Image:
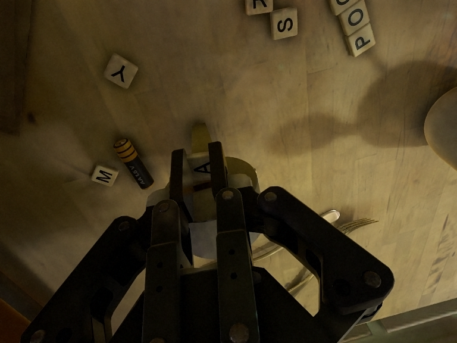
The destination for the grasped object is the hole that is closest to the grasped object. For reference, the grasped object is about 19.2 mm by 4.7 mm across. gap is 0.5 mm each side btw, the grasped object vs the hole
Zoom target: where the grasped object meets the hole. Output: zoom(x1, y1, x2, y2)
zoom(150, 130, 250, 230)
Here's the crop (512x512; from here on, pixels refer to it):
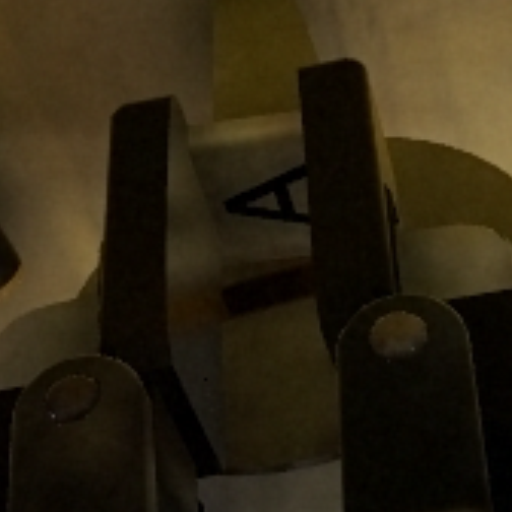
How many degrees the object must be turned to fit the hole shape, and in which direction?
11° counterclockwise
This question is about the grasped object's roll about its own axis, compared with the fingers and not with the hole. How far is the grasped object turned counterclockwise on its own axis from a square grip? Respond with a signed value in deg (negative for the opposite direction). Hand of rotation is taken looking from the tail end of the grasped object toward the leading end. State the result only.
-6
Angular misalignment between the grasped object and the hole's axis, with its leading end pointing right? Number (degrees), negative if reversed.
-1
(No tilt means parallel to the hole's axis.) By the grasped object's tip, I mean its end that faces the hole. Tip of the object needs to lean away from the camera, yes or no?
No
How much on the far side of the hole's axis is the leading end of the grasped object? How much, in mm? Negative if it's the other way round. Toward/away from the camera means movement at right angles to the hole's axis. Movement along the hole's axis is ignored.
+3
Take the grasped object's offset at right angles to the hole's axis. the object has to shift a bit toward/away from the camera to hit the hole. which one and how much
toward, 3 mm
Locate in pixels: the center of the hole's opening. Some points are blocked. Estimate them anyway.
(301, 281)
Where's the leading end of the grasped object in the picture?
(289, 248)
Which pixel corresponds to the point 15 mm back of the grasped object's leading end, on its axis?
(259, 156)
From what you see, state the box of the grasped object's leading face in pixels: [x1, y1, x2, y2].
[211, 225, 366, 270]
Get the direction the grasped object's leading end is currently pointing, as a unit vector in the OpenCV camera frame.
[0.17, 0.72, 0.67]
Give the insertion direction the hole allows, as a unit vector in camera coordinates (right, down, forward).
[0.22, 0.78, 0.59]
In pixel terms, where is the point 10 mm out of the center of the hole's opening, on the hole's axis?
(279, 217)
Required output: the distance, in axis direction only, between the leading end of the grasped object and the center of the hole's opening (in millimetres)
3 mm
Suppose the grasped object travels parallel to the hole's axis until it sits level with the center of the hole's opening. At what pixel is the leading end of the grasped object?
(295, 267)
